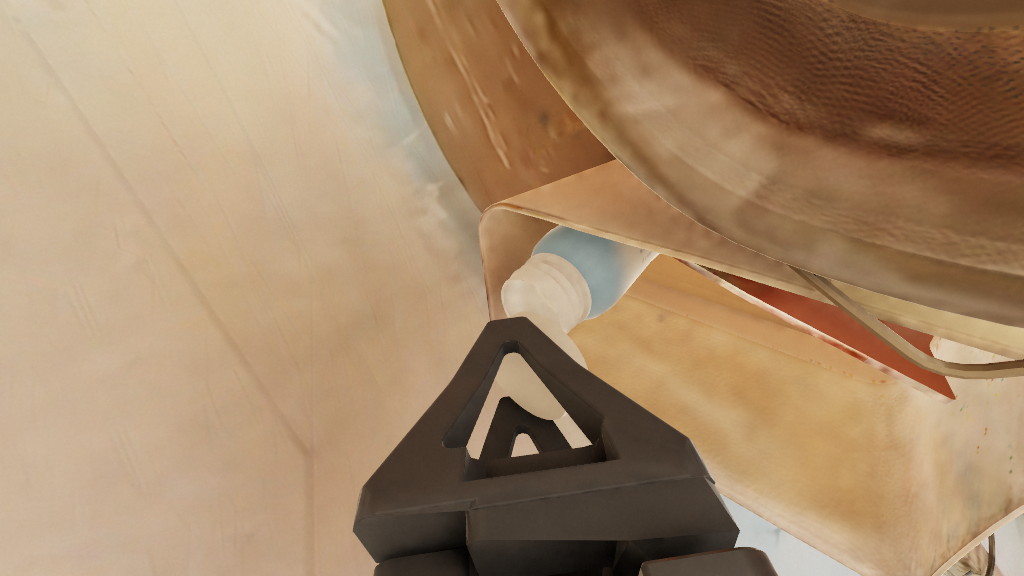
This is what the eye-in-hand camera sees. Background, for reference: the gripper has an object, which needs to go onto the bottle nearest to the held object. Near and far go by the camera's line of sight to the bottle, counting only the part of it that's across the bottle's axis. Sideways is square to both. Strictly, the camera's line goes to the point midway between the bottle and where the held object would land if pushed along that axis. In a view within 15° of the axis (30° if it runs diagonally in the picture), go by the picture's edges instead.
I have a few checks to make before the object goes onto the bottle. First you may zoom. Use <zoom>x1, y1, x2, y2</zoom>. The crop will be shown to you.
<zoom>480, 200, 720, 440</zoom>
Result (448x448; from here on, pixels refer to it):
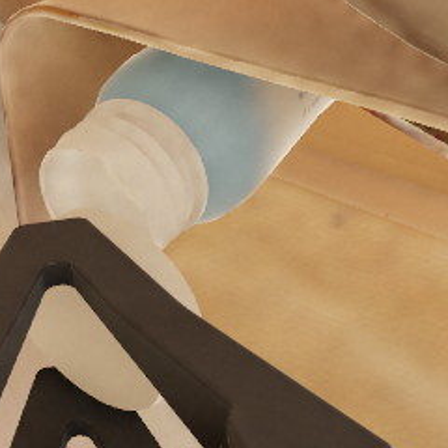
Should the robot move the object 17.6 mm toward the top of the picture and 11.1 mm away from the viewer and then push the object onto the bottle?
Yes. It's already straight, so go ahead.
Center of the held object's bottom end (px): x=121, y=290
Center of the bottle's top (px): x=92, y=209
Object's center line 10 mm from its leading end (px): x=90, y=319
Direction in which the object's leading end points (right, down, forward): [0.66, -0.49, 0.57]
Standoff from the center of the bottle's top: 16.9 mm
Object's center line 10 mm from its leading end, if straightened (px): x=91, y=319
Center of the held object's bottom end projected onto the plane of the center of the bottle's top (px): x=165, y=246
